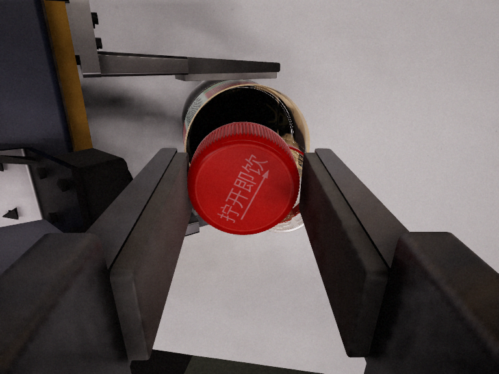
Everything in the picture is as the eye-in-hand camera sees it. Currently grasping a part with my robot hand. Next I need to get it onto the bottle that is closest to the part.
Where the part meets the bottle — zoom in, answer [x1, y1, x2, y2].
[80, 0, 390, 310]
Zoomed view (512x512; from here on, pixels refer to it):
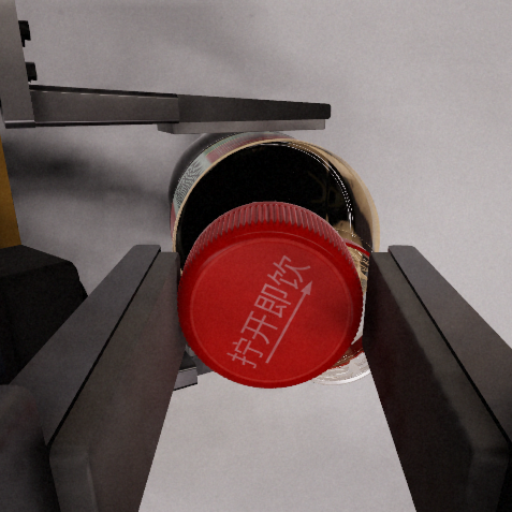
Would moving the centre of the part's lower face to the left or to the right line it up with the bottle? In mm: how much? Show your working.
Leading end at (269, 283), bottle at (342, 330)
Gap along the axis ≈ 2.8 mm
Pushed straight on, it lands at (266, 278)
Its miss has a component of 76.5 px to the left
Scale that way ≈ 5.15 px/mm
Offset = 76.5 / 5.15 = 14.9 mm
Answer: 14.9 mm right
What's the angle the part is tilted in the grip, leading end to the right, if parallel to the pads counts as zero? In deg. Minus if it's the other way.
0
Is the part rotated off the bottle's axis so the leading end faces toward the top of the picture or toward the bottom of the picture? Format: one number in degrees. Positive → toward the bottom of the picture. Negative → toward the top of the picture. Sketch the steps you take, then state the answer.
Leading end at (269, 283)
10 mm back along its center line: (270, 308)
If it were straight, that would be at (282, 304)
The difference has a component of 3.3 px toward the bottom of the picture
At about 5.81 px/mm, that's 3.3 / 5.81 = 0.6 mm
Its back end leans asin(0.6 / 10) = 3° that way, so its leading end points toward the top of the picture
Answer: -3
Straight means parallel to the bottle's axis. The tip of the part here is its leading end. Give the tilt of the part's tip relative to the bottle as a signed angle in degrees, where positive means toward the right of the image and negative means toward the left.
+11°
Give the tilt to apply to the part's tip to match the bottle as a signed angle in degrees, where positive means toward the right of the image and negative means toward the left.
-11°
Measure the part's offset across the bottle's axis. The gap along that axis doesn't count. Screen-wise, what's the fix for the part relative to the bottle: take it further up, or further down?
Take it further down on the screen.
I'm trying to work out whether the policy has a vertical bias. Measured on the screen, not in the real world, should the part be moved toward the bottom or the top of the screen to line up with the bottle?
Bottom
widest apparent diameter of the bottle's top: 129 px
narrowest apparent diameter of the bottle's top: 110 px
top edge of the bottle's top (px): (345, 268)
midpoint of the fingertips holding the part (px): (274, 299)
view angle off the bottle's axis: 31°
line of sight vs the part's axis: 23°
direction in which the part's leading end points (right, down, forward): [-0.03, -0.43, 0.90]
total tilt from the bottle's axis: 11°
